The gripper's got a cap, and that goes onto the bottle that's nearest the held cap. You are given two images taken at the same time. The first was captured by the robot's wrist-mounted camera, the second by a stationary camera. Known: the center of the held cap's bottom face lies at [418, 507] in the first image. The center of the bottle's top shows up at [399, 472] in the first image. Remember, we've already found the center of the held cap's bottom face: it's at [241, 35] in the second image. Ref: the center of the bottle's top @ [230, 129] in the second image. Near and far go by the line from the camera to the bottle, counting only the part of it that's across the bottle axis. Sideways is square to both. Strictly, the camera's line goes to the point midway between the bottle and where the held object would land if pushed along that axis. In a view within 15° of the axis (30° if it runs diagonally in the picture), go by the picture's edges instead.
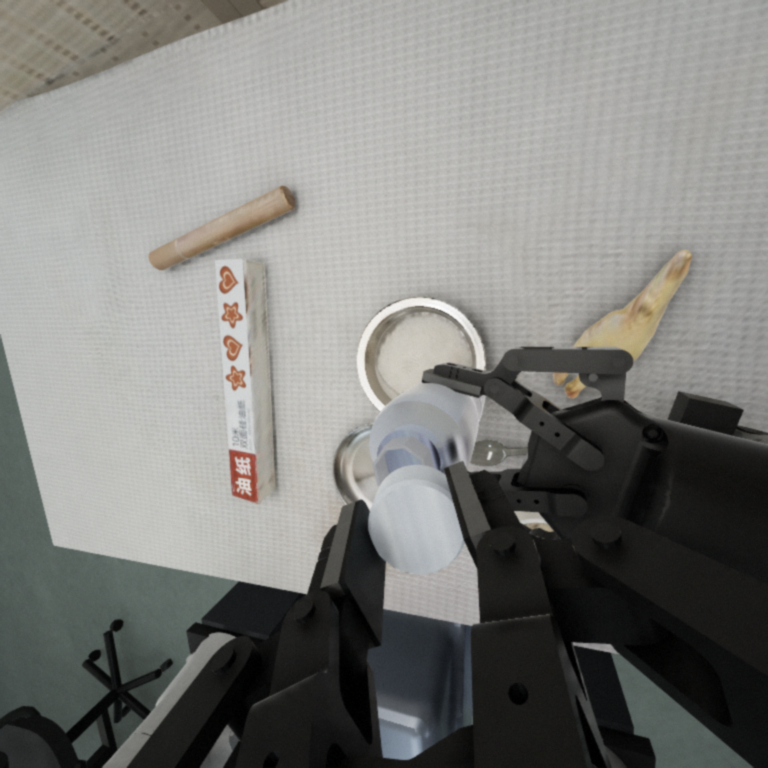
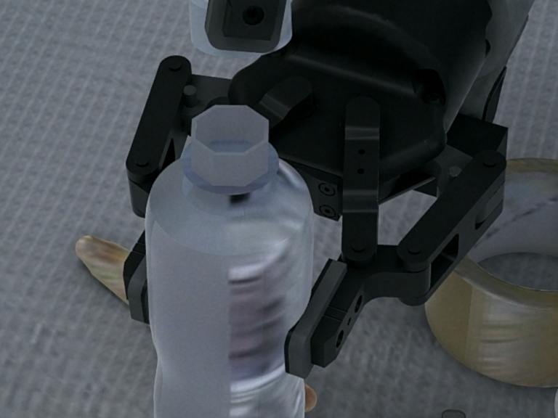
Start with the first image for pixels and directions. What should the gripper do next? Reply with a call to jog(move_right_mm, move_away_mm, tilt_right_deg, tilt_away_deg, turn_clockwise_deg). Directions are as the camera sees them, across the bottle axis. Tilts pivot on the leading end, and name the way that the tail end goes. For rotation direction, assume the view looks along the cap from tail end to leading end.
jog(-12.8, 6.6, -7, 11, 0)
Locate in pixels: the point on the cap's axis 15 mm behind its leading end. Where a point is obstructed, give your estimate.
[416, 527]
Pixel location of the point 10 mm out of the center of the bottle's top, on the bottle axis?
[393, 482]
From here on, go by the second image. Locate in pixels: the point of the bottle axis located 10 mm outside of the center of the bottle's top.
[230, 104]
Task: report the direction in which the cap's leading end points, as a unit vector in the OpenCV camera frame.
[0.04, 0.86, 0.50]
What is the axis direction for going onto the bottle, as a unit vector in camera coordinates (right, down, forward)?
[-0.02, 0.74, 0.68]
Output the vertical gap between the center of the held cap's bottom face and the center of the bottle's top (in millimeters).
26.3 mm
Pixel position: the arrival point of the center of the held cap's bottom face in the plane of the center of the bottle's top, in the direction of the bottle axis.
[241, 101]
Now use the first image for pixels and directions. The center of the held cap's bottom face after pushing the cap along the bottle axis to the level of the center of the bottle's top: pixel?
[432, 476]
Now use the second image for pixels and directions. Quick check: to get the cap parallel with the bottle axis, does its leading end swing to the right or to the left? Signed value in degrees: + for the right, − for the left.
-3
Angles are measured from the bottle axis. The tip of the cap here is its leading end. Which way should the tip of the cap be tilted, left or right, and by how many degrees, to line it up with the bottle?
Left, 3 degrees
